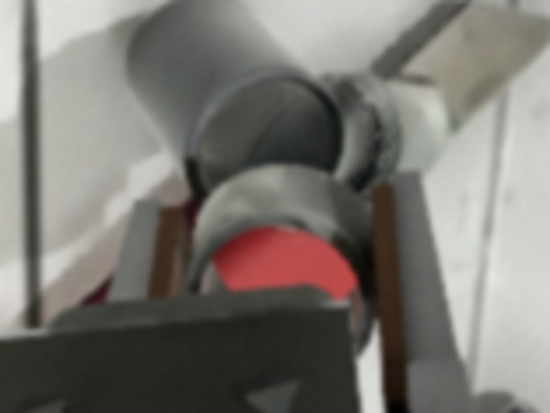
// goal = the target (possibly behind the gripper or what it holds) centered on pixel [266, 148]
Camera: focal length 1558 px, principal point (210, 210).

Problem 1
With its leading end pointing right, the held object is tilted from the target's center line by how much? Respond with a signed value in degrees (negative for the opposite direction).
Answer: 21

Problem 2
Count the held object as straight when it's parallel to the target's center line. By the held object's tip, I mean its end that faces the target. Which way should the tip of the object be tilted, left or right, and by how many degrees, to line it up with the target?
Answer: Left, 21 degrees

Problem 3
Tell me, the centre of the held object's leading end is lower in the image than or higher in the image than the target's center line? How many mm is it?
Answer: lower, 10 mm

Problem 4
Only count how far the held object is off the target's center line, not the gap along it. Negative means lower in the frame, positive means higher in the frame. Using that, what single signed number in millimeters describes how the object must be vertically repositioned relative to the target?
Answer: +10 mm

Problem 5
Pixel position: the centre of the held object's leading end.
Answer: (287, 246)

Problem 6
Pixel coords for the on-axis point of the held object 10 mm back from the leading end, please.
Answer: (284, 274)

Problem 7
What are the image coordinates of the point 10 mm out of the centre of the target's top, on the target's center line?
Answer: (287, 172)

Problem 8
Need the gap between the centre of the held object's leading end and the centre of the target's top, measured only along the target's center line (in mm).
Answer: 14 mm

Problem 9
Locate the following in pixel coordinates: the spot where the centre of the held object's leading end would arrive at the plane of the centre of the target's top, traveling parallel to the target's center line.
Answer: (259, 210)
